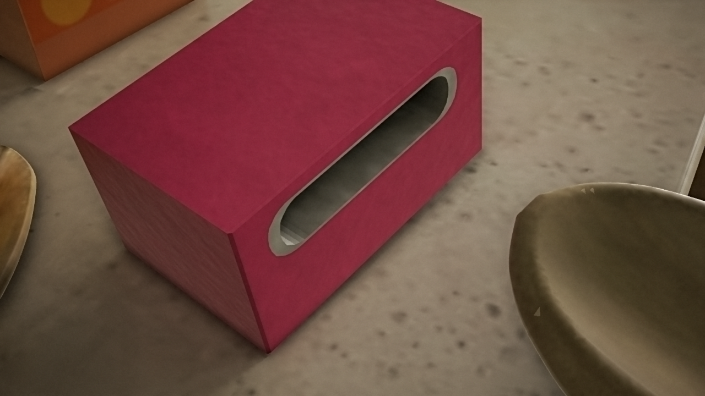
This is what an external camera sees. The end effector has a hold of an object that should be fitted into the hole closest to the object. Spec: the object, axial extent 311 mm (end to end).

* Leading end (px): (524, 208)
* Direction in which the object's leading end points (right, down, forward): [-0.72, -0.57, 0.38]
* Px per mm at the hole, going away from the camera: 2.4

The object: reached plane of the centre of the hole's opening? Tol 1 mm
No
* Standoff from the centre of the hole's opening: 33 mm
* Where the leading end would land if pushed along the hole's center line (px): (400, 145)
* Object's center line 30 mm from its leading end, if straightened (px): (661, 278)
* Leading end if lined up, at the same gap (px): (497, 224)

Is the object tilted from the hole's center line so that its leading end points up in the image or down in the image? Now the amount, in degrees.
Up, 8.6°

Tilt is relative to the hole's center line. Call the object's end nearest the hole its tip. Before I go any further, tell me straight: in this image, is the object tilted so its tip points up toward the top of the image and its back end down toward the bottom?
Yes

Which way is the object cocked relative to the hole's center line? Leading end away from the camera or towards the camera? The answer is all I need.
Towards

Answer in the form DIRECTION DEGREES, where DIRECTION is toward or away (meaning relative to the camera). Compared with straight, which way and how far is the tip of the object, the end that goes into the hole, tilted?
toward 7.6

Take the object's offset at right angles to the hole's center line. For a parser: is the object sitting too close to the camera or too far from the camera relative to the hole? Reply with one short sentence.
It is too far from the camera.

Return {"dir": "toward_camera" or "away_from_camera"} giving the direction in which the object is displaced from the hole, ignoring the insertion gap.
{"dir": "away_from_camera"}
